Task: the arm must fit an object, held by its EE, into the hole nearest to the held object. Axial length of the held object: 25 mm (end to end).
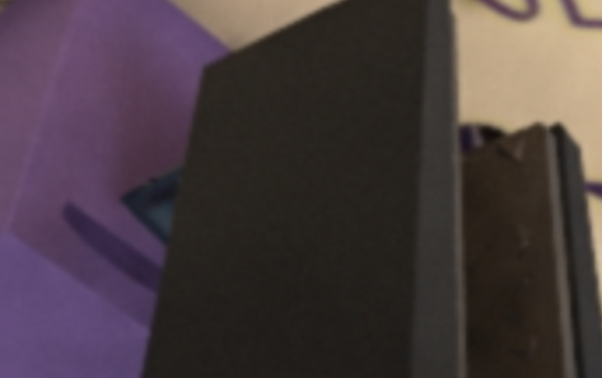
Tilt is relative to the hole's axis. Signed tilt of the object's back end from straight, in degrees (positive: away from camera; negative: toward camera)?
+13.0°

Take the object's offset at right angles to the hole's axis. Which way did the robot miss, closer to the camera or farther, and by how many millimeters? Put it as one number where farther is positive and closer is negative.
+5.2 mm

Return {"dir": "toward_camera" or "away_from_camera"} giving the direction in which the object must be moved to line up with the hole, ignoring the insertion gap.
{"dir": "toward_camera"}
